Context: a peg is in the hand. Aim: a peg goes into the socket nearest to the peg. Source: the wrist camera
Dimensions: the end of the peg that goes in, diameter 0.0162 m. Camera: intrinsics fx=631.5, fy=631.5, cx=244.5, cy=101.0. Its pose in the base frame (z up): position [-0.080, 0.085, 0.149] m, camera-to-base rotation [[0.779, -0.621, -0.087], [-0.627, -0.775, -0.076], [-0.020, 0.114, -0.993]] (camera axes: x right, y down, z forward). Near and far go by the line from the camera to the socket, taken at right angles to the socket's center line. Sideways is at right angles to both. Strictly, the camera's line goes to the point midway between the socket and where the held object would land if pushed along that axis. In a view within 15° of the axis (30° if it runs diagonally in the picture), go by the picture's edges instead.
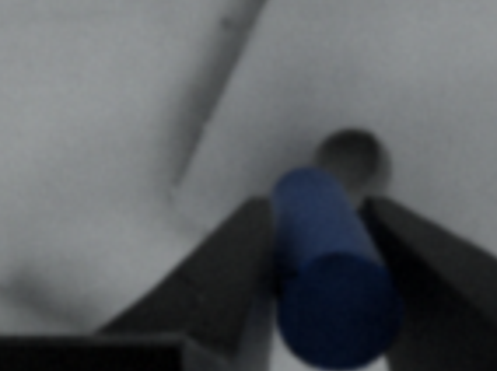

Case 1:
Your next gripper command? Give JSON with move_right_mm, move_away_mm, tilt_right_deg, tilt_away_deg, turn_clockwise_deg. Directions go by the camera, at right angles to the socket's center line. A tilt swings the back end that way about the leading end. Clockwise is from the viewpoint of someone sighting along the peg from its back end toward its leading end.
{"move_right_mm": 11.2, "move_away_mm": -2.4, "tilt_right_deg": -1, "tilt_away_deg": -1, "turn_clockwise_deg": 0}
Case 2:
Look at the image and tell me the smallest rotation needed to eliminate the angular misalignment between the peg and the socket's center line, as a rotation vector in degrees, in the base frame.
[-1, -1, 0]
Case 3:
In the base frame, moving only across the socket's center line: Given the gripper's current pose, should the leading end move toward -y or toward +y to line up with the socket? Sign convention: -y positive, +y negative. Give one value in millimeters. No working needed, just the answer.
0
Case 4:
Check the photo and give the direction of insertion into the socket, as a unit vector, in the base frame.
[0.00, 0.00, -1.00]
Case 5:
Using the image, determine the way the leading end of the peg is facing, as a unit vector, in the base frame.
[-0.01, 0.01, -1.00]
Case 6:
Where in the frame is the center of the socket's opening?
(351, 169)
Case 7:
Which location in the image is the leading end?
(307, 204)
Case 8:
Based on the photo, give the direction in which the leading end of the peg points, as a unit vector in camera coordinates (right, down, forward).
[0.00, -0.12, 0.99]
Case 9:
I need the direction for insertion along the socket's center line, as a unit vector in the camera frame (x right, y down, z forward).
[0.02, -0.11, 0.99]
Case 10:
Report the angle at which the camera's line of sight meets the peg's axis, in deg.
17
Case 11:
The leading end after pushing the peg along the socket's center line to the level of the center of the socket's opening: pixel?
(306, 201)
